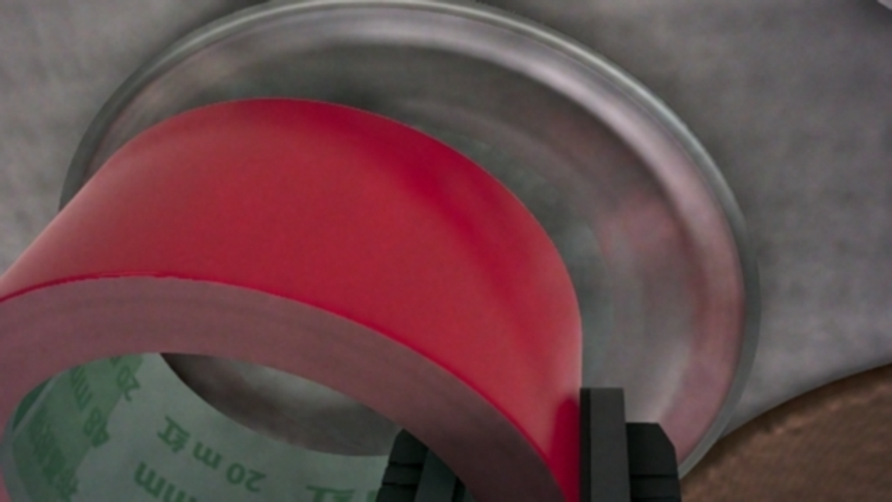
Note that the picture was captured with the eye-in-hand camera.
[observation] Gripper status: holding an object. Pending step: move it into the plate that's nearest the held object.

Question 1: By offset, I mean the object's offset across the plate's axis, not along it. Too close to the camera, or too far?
Too close.

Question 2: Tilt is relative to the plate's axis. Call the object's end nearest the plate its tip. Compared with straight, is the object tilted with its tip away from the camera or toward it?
It's tilted with its tip toward the camera.

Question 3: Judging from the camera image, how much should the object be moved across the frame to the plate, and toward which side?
15.0 mm toward the right

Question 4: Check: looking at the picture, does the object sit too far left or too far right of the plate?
Too far left
